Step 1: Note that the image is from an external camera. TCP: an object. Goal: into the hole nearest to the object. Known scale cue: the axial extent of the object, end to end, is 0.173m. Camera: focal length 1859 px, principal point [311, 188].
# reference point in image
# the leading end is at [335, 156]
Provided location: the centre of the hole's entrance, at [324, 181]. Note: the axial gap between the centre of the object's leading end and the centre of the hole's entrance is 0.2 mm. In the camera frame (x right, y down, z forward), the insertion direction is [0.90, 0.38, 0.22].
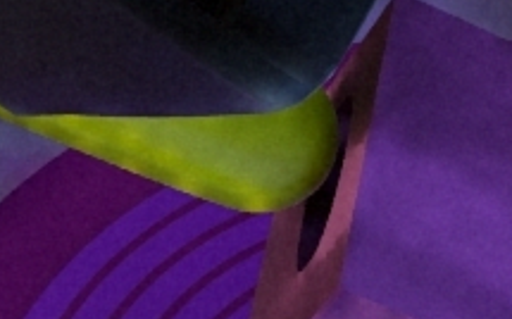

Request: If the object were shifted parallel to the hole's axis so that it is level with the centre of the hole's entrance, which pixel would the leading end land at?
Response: [337, 156]
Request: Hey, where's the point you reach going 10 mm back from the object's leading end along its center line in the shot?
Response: [256, 128]
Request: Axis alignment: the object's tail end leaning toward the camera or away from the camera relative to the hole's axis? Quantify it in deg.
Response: Away, 6°
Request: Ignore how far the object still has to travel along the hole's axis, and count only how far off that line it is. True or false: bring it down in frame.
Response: True
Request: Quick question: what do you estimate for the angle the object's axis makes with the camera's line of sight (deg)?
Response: 83°
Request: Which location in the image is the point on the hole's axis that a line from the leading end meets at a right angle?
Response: [323, 180]
